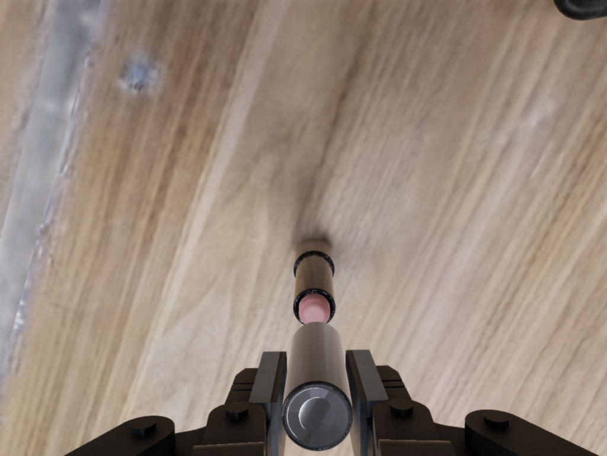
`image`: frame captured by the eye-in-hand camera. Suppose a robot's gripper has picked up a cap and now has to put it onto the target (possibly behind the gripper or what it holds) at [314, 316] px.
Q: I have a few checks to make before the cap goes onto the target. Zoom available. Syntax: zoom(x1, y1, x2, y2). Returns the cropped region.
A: zoom(240, 270, 380, 410)
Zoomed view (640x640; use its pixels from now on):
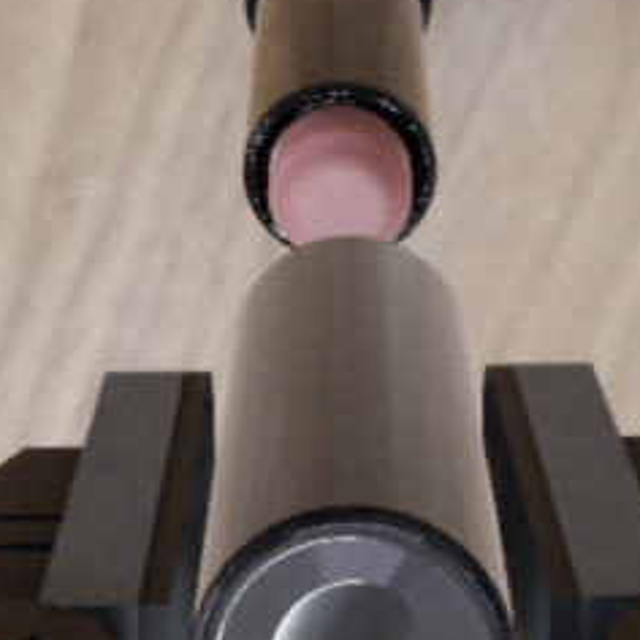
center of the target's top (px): x=339, y=210
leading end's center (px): x=351, y=352
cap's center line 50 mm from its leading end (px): x=353, y=623
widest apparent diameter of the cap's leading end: 238 px
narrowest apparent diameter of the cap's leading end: 231 px
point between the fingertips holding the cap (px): x=349, y=556
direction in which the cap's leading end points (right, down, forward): [0.02, -0.08, 1.00]
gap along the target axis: 5.1 mm
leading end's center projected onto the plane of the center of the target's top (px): x=350, y=321

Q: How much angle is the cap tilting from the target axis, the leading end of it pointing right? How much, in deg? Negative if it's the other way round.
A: 0

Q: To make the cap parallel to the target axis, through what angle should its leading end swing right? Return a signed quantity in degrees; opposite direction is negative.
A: 0

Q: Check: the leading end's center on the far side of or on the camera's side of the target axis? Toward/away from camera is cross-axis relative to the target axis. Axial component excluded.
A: far side

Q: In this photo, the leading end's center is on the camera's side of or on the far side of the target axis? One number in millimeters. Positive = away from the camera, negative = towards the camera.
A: 9.7

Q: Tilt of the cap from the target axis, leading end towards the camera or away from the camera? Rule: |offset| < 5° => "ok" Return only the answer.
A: away

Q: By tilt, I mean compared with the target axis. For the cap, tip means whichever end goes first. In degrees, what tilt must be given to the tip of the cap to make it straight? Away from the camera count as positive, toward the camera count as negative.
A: -11°
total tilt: 11°
